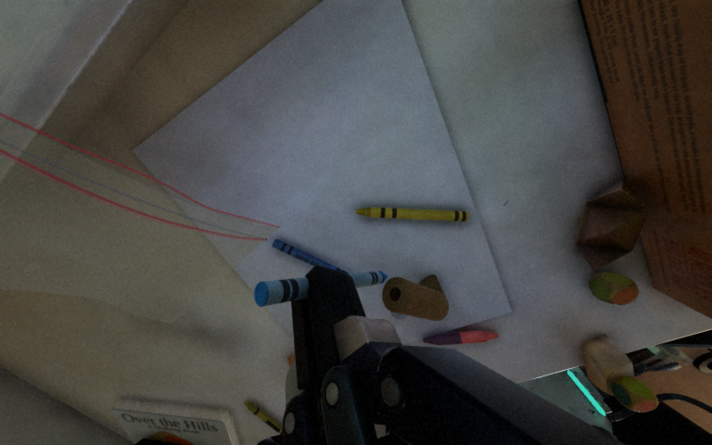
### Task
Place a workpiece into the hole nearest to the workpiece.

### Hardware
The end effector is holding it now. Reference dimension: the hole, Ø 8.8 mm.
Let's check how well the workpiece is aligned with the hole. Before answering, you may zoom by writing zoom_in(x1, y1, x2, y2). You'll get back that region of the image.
zoom_in(320, 220, 420, 320)
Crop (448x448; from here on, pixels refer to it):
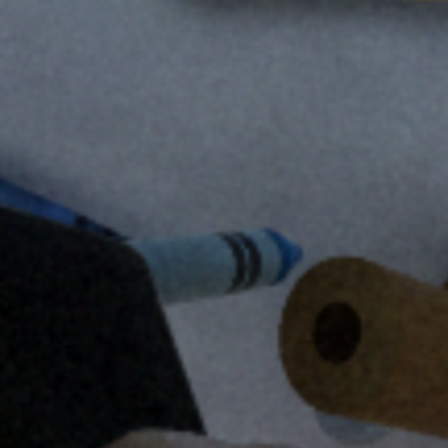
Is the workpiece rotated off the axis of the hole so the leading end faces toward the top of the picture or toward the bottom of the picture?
Up
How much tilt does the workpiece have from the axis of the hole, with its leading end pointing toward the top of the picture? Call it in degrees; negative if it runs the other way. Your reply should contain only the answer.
13
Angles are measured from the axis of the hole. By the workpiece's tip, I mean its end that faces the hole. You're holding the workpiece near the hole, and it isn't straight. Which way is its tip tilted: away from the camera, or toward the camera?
away
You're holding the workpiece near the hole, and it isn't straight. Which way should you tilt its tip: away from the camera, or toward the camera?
toward
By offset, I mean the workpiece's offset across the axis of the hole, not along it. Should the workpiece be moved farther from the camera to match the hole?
No
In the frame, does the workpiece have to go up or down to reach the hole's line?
It has to go down in the frame.
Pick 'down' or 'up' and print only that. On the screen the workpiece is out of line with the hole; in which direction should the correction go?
down
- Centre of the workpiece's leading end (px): x=295, y=253
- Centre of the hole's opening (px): x=336, y=332
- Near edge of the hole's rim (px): x=360, y=340
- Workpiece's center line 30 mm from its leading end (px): x=187, y=268
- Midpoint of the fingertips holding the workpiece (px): x=10, y=276
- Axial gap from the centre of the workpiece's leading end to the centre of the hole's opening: 4.8 mm
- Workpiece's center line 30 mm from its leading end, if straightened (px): x=151, y=201
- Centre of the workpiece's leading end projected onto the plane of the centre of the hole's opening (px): x=315, y=260
